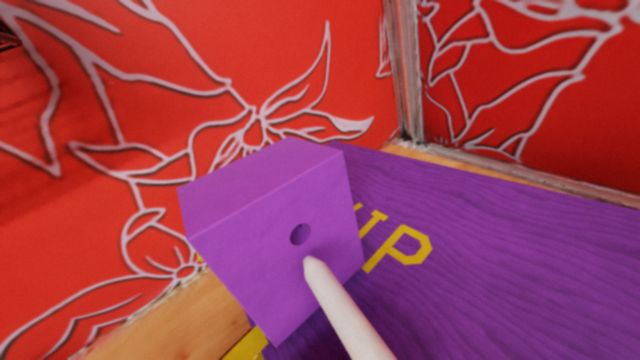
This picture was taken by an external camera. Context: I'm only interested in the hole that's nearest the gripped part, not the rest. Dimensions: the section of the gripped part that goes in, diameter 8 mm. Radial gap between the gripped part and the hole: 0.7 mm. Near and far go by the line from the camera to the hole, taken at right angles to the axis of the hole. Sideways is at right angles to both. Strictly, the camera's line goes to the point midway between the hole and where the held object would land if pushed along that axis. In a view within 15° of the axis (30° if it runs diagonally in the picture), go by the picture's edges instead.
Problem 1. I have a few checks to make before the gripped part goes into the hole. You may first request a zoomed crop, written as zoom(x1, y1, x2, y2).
zoom(270, 210, 400, 340)
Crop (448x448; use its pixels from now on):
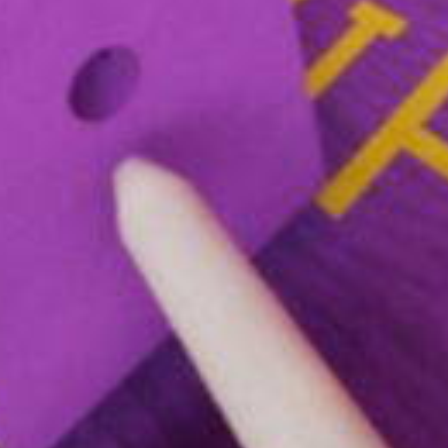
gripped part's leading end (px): [130, 170]
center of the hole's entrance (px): [106, 84]
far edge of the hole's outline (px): [126, 105]
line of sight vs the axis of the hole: 45°
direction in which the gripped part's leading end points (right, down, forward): [-0.48, -0.35, 0.80]
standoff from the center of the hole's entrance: 9.5 mm
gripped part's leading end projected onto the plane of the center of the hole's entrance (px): [83, 120]

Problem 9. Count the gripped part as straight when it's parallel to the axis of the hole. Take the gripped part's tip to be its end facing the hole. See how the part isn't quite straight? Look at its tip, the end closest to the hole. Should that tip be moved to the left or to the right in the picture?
Left

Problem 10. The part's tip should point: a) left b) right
a

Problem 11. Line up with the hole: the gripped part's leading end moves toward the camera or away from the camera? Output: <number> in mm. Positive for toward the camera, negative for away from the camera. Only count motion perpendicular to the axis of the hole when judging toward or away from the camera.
+1.4

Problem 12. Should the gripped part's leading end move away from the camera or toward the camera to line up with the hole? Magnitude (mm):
toward, 1.4 mm

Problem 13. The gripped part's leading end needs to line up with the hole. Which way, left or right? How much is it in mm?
right, 4.5 mm

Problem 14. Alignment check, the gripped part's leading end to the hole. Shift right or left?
right
